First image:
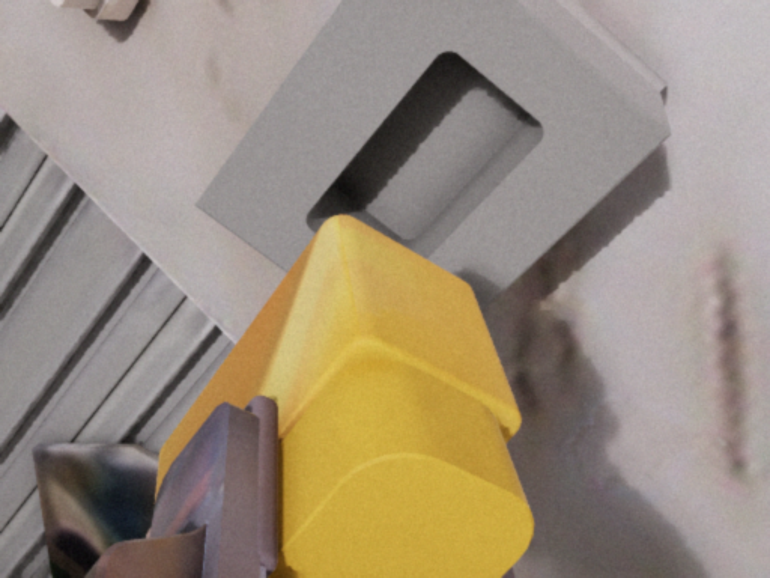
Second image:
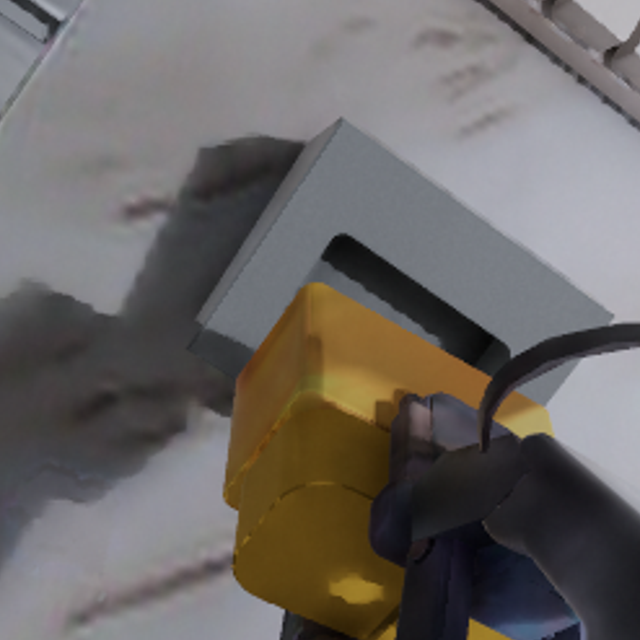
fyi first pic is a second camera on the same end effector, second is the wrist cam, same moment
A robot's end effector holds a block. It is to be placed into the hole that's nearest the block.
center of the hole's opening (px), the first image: (418, 179)
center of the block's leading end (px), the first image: (311, 377)
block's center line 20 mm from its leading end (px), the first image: (319, 447)
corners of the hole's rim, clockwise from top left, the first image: (446, 44), (550, 131), (394, 292), (300, 222)
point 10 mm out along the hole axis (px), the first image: (413, 194)
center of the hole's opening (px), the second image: (397, 336)
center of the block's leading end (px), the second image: (396, 400)
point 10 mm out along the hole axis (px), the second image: (398, 344)
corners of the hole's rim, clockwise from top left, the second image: (339, 228), (515, 351), (450, 436), (275, 320)
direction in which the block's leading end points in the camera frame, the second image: [-0.07, -0.56, 0.83]
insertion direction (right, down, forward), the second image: [-0.06, -0.28, 0.96]
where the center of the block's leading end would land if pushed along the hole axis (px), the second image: (388, 311)
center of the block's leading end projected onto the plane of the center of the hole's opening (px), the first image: (389, 184)

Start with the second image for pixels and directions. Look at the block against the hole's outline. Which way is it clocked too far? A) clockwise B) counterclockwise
B

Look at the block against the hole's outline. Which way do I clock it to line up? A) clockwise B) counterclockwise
A

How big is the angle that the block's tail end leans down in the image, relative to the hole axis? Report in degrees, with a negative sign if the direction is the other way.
18

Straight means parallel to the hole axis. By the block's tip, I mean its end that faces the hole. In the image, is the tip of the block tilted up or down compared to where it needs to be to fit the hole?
up

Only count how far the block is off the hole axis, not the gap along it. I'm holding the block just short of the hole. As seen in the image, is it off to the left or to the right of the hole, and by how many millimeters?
To the left, 3 mm

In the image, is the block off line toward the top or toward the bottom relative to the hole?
Toward the top

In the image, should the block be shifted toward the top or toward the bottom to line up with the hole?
Toward the bottom
